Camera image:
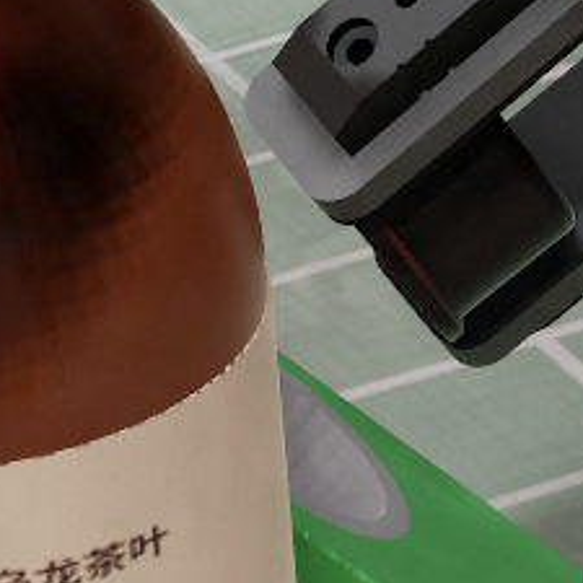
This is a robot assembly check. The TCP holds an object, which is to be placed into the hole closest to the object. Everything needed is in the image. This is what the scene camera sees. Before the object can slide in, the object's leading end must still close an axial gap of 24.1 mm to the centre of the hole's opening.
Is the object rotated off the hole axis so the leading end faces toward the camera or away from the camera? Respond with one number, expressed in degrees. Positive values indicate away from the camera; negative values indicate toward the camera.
-14

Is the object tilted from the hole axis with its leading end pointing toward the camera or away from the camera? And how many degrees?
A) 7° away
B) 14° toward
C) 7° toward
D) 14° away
B

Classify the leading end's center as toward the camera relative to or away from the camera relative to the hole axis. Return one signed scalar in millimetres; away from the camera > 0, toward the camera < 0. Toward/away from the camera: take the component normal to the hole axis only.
3.7

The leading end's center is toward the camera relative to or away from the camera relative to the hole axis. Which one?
Away

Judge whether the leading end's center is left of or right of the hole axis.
Left

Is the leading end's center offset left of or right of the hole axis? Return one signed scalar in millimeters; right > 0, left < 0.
-5.2
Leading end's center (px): (361, 232)
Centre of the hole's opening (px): (268, 419)
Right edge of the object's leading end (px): (450, 343)
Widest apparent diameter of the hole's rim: 299 px
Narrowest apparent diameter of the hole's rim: 86 px
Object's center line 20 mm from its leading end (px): (494, 125)
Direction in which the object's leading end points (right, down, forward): [-0.77, 0.62, 0.11]
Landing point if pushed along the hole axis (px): (239, 384)
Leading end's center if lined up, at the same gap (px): (391, 266)
